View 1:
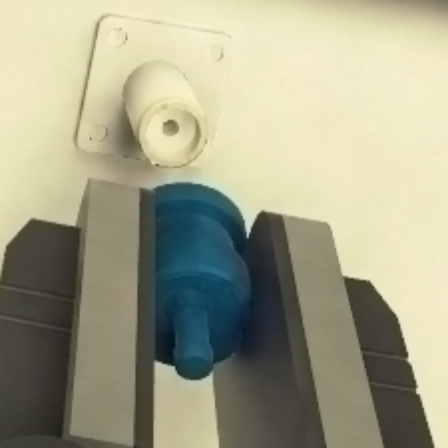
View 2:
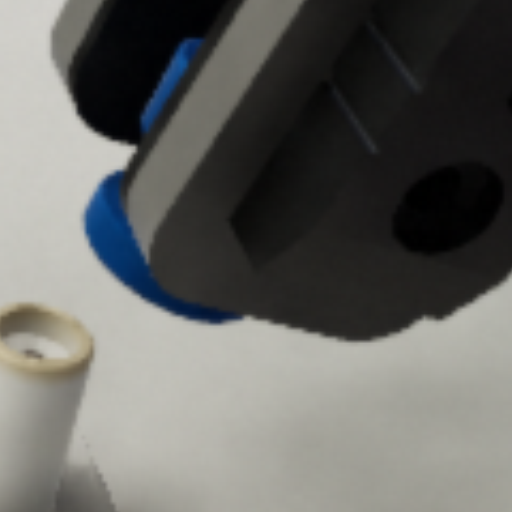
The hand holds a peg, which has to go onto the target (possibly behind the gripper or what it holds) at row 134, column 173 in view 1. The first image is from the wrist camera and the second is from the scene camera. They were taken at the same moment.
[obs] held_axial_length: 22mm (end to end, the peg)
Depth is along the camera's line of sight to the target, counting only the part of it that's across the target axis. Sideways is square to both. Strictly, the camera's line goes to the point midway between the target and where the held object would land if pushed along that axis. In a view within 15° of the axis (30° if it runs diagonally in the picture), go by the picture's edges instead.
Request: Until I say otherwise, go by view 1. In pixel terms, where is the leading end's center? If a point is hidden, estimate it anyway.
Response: [182, 230]
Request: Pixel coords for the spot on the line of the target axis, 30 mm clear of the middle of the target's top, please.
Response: [229, 247]
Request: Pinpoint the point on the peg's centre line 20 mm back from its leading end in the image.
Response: [191, 355]
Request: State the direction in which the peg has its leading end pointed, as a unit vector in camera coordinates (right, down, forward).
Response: [0.00, -0.50, 0.86]
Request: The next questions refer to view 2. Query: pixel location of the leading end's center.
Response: [165, 264]
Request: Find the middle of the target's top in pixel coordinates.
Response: [38, 332]
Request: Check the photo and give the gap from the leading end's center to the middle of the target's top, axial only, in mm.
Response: 4 mm
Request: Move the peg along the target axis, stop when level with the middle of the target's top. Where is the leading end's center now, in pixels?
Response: [151, 314]
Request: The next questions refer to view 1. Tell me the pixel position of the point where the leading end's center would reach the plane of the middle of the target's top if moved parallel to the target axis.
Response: [175, 214]
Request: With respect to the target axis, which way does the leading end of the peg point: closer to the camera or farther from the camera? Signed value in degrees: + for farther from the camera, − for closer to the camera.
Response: -9.2
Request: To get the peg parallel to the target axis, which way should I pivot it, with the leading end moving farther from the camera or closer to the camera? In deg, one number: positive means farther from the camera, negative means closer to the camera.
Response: 9.2
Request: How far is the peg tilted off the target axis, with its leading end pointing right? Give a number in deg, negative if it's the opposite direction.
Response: 11.5
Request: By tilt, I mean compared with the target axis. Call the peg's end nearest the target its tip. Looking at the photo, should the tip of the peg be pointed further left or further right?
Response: It should be pointed further left.
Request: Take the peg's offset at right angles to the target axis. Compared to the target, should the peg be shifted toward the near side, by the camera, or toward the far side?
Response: Toward the near side, 9 mm.
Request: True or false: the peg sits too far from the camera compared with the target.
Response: True
